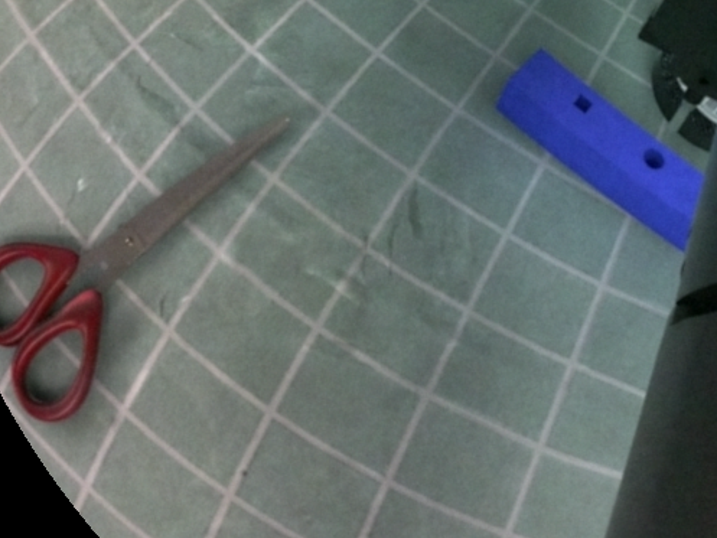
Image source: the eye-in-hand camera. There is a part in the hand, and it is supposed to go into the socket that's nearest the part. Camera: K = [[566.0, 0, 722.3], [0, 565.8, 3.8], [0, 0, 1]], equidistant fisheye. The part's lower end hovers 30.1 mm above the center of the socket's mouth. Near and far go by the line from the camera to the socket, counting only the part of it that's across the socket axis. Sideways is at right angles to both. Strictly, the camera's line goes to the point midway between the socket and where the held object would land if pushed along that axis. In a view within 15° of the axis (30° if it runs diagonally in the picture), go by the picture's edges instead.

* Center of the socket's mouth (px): (653, 158)
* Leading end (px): (672, 128)
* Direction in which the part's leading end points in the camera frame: [-0.50, 0.81, 0.31]
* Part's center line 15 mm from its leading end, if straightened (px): (690, 111)
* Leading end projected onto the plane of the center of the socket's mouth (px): (640, 159)
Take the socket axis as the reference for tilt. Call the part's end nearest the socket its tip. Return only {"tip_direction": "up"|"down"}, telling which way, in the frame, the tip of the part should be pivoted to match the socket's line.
{"tip_direction": "up"}
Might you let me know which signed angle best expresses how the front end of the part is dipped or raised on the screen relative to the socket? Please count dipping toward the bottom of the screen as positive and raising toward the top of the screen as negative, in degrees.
+11°
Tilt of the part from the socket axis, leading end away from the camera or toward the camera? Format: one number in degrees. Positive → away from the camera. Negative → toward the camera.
-16
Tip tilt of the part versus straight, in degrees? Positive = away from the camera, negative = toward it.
-16°
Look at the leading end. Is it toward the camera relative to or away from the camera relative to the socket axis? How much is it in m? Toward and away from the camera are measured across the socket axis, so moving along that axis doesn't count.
Toward, 0.0058 m
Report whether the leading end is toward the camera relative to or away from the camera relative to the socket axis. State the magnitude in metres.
Toward, 0.0058 m
